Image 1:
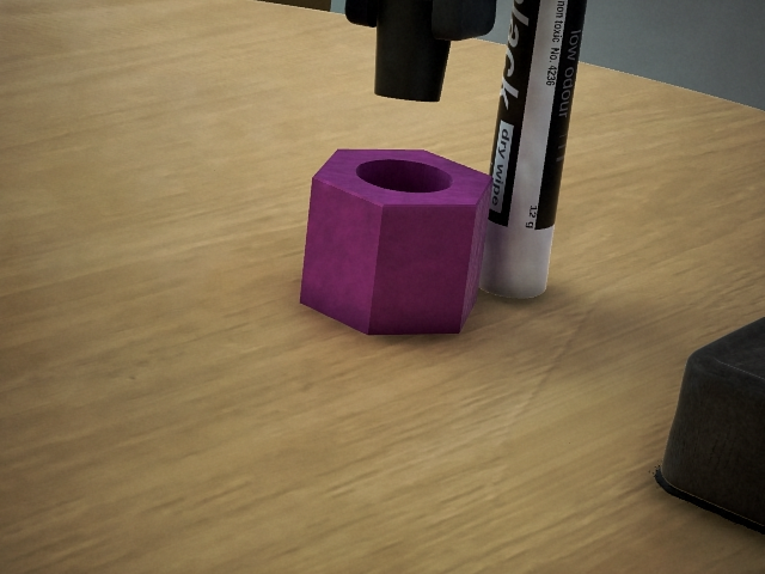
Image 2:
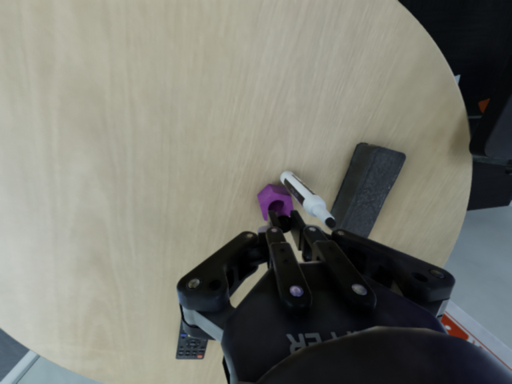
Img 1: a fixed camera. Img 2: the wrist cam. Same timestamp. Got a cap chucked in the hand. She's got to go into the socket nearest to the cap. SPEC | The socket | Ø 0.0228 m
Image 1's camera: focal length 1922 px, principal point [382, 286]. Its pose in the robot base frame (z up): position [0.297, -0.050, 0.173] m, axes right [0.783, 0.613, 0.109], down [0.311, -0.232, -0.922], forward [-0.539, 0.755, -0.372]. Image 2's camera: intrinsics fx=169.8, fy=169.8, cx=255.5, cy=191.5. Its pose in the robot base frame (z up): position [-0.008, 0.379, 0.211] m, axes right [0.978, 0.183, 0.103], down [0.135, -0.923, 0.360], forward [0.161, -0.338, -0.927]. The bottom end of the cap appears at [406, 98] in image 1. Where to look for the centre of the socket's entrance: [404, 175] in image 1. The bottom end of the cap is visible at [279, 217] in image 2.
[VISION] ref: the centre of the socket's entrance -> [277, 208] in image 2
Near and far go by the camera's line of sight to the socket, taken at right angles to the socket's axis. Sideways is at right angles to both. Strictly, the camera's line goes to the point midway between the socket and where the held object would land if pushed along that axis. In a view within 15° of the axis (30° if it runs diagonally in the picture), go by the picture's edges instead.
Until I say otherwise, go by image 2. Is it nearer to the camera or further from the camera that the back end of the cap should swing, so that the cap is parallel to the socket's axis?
further

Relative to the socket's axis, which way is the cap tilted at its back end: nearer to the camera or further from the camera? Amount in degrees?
nearer, 12.7°

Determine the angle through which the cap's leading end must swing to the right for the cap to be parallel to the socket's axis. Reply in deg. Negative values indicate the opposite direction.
-0.1

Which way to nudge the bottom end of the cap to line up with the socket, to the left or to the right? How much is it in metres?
right, 0.0016 m

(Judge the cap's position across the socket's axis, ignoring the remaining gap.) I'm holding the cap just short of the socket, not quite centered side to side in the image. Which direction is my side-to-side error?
Leftward.
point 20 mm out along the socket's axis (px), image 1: [414, 93]
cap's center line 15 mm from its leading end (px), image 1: [414, 32]
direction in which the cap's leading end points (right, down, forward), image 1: [-0.11, 0.98, 0.16]
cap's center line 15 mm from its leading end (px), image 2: [282, 221]
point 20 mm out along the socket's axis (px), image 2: [281, 216]
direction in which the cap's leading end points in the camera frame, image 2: [-0.01, -0.17, 0.99]
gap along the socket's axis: 0.0187 m
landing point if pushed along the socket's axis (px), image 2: [276, 209]
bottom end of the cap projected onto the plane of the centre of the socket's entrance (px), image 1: [397, 175]
